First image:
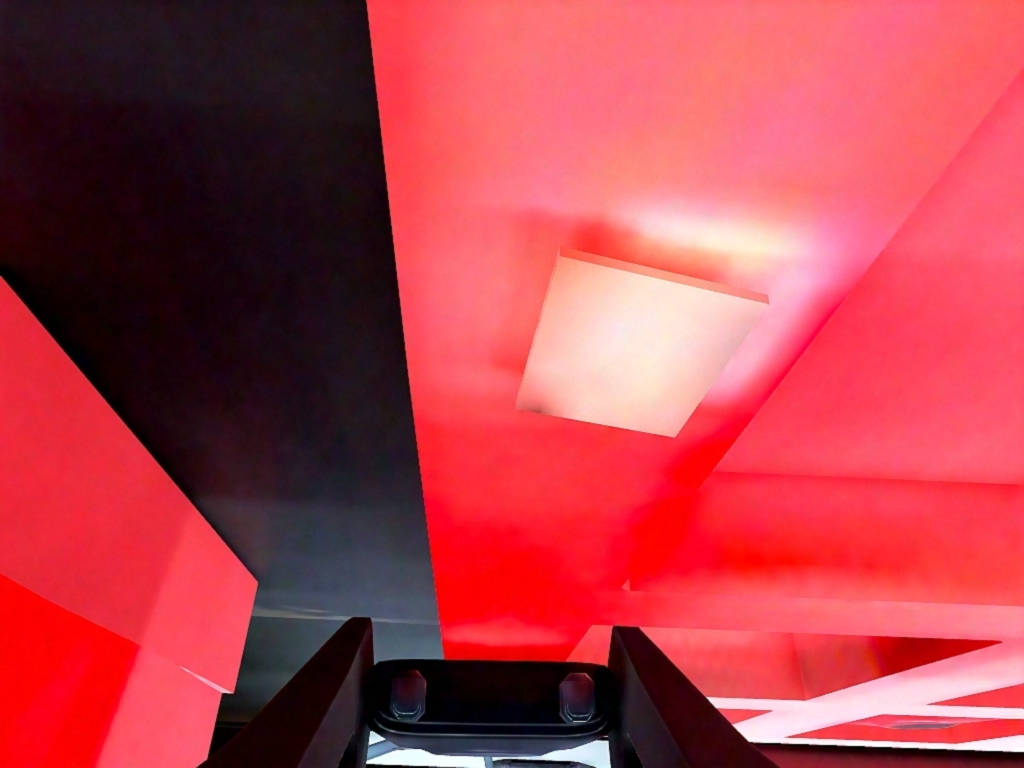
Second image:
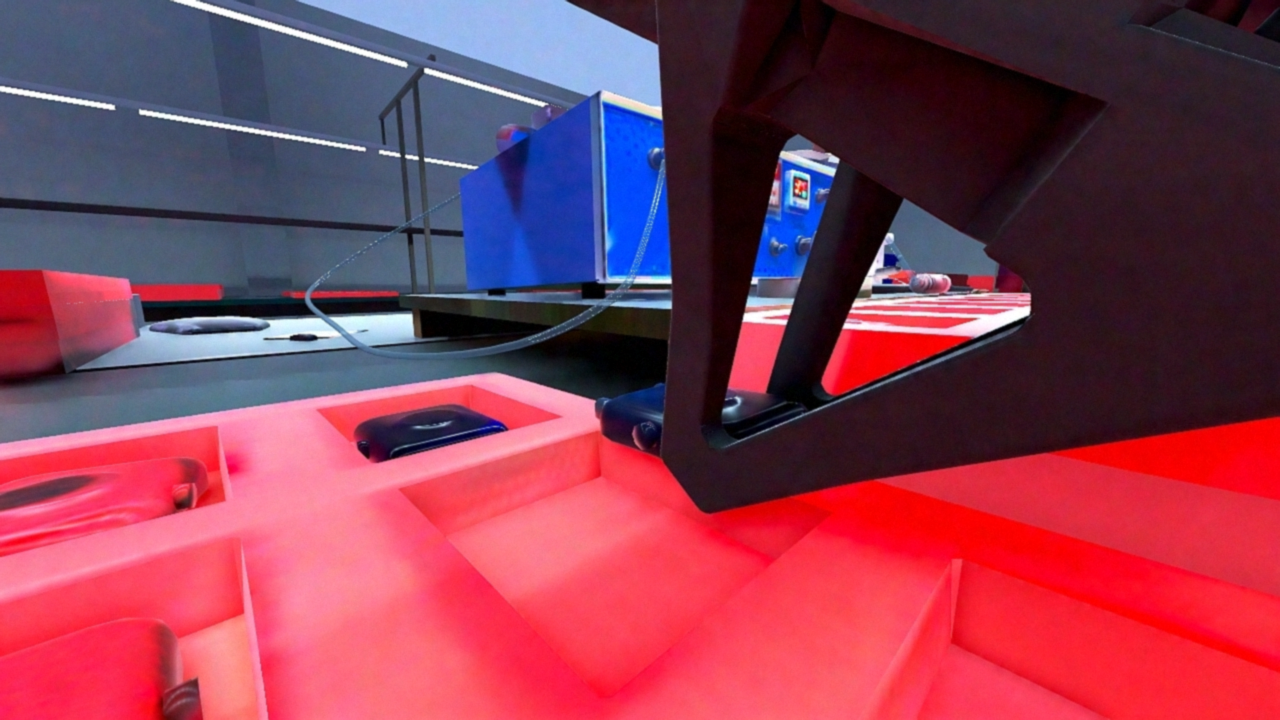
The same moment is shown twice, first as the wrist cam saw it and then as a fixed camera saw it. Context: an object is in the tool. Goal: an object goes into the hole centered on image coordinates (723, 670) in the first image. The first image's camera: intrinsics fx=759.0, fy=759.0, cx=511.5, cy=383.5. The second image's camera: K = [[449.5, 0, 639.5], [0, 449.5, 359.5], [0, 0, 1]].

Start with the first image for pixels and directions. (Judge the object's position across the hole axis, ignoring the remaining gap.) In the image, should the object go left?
No

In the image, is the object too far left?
Yes
